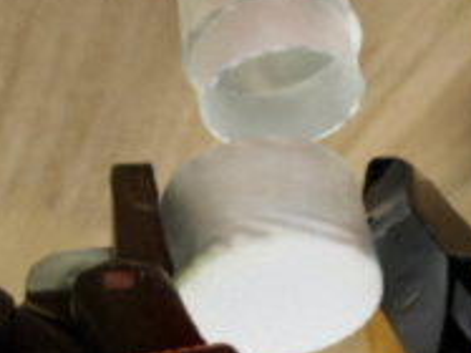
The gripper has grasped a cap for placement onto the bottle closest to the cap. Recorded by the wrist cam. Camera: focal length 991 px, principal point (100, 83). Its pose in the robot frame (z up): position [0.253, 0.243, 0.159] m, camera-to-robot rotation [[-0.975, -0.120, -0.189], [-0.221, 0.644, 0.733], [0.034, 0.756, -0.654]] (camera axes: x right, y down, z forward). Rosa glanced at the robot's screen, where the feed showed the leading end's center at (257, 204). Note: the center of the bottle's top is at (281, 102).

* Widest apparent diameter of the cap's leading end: 200 px
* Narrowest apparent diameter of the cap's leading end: 127 px
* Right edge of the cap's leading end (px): (358, 185)
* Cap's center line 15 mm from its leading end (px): (272, 278)
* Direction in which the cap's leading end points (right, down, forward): [-0.04, -0.68, 0.73]
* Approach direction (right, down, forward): [-0.03, -0.76, 0.65]
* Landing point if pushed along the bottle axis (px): (241, 104)
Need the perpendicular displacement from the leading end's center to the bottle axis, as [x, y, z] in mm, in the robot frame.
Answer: [-6.9, -1.9, 0.0]
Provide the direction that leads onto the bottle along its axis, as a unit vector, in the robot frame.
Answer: [0.00, 0.00, -1.00]
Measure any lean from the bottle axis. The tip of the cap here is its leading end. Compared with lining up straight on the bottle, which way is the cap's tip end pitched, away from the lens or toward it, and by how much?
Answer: Away from the lens, 6°
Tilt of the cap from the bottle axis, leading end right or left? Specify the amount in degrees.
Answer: 2° left
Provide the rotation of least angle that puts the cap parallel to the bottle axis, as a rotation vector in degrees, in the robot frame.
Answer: [-6, -1, 0]
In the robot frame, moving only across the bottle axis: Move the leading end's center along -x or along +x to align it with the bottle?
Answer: -x
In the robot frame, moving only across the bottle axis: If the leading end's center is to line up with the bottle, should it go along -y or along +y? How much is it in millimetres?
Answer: 2 mm -y
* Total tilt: 6°
